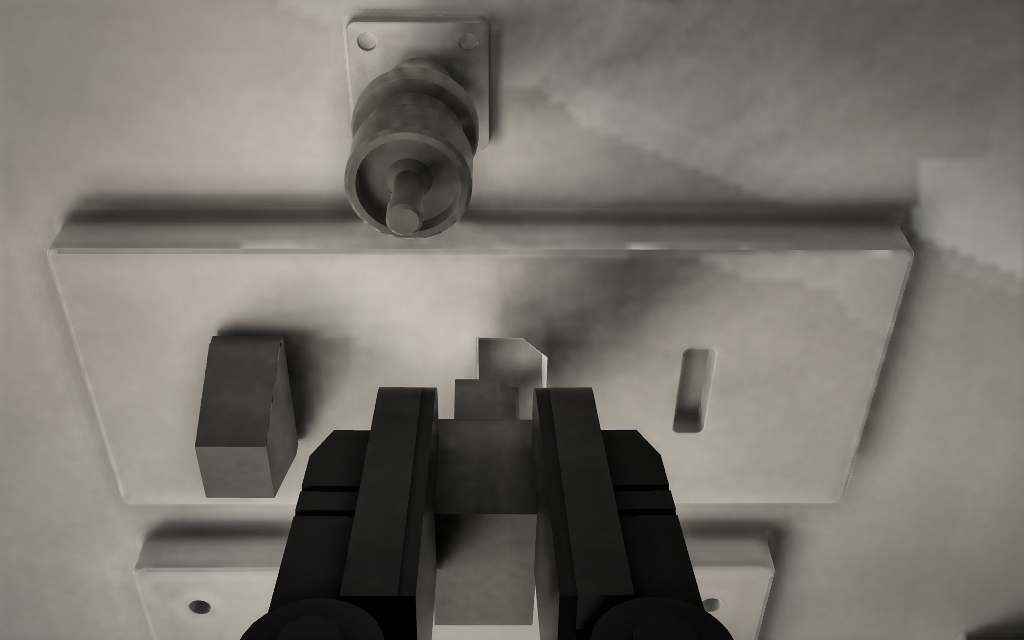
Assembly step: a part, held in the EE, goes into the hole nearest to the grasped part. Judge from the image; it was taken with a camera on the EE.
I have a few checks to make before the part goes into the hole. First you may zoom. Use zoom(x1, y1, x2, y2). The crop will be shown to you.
zoom(320, 190, 760, 630)
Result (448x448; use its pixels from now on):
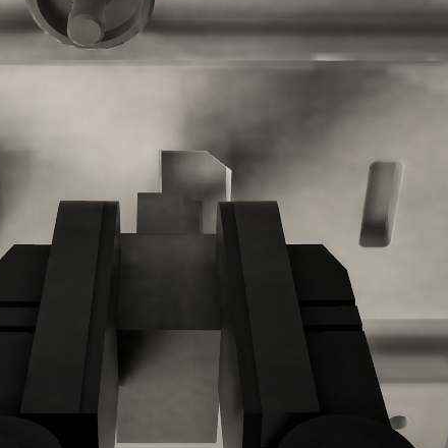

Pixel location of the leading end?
(167, 238)

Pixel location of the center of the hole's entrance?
(194, 201)

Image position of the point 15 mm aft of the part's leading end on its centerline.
(167, 320)

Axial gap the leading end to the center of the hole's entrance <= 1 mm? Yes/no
No

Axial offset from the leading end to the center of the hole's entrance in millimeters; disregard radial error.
8.8 mm

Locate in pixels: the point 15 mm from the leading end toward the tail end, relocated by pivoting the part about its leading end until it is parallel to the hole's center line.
(166, 319)

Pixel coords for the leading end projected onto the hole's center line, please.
(195, 243)

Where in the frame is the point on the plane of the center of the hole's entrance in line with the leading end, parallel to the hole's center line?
(167, 196)

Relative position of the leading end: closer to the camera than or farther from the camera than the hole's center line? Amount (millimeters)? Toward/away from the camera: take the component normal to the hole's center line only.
1.1 mm closer

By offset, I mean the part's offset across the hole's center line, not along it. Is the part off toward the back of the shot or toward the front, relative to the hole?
Toward the front

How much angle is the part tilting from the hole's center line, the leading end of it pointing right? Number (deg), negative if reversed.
0

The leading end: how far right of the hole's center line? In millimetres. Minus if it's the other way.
-3.9
